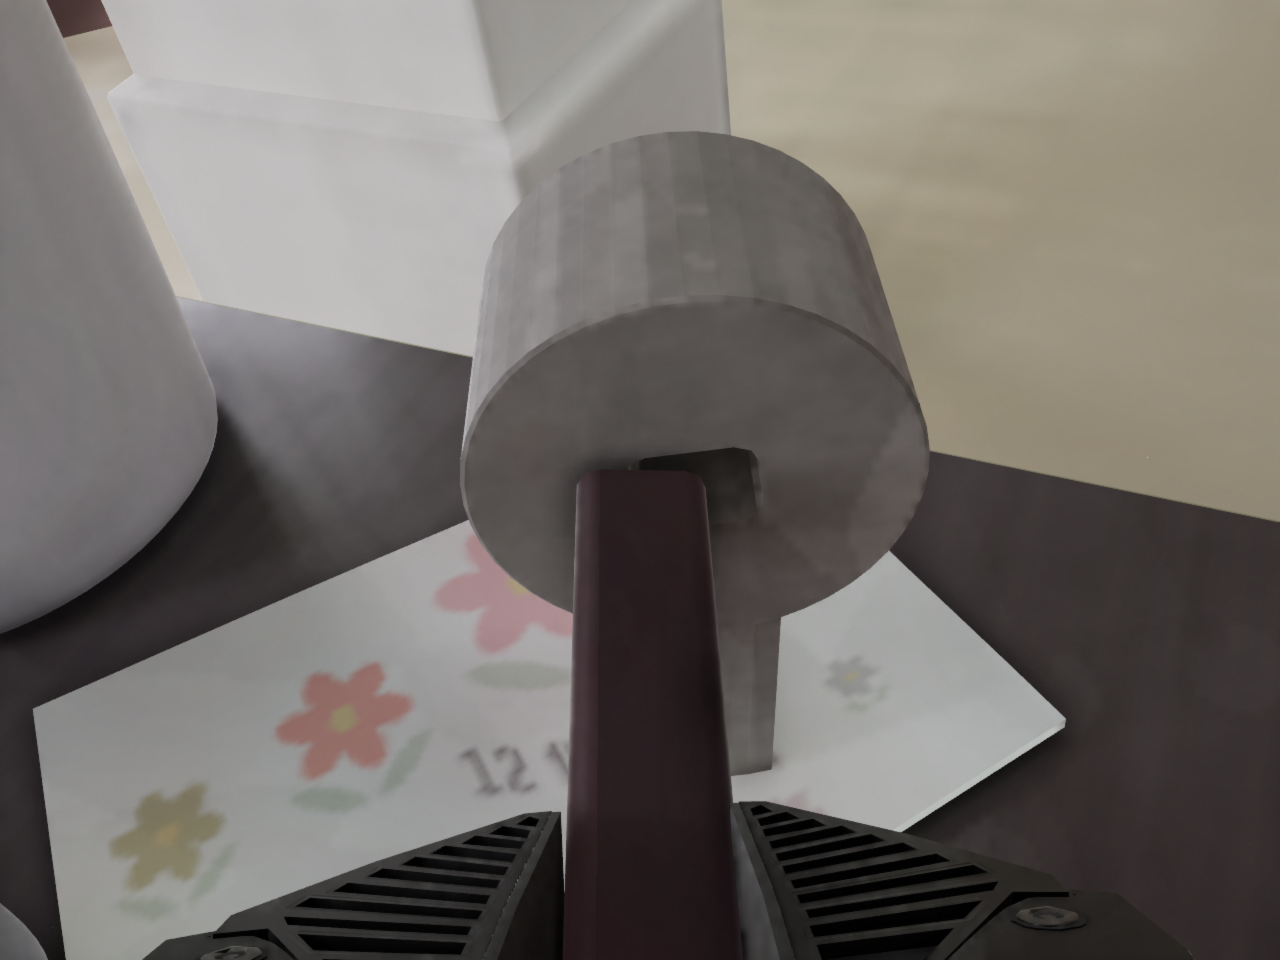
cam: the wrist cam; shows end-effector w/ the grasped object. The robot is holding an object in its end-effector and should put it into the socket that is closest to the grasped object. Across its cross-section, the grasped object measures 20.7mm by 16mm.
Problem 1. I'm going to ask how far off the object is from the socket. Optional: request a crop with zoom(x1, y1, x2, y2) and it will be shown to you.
zoom(350, 270, 950, 870)
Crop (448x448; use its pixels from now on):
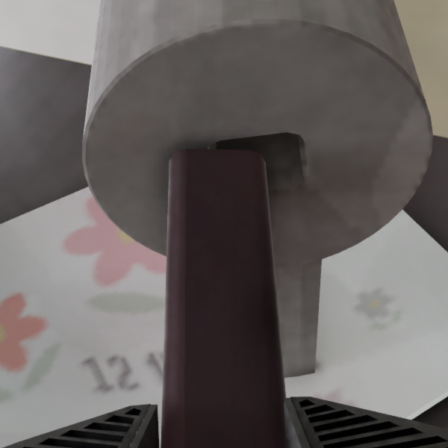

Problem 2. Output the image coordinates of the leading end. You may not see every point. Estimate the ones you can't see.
(216, 176)

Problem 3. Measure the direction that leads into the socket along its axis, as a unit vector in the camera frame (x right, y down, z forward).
[-0.03, -0.70, 0.72]

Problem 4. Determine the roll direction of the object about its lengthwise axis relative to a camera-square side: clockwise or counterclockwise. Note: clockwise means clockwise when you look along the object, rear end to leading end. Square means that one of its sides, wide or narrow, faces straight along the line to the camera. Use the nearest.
Clockwise

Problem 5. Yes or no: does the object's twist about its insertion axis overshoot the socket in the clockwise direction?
Yes

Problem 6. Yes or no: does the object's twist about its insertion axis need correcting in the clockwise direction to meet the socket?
No

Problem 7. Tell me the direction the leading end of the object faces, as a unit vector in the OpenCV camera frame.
[-0.02, -0.69, 0.72]

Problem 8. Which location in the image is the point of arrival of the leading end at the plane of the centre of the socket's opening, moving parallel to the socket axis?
(216, 167)

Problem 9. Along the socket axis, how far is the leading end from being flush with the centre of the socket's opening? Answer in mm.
3 mm

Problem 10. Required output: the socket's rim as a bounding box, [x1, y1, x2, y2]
[205, 132, 308, 194]

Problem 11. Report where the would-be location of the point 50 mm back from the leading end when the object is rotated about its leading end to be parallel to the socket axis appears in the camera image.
(225, 378)

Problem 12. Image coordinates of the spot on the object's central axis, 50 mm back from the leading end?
(222, 376)

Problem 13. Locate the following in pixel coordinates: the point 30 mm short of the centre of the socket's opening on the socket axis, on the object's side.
(267, 273)

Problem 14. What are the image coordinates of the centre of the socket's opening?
(257, 164)

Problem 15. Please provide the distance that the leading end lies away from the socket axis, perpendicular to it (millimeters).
9 mm
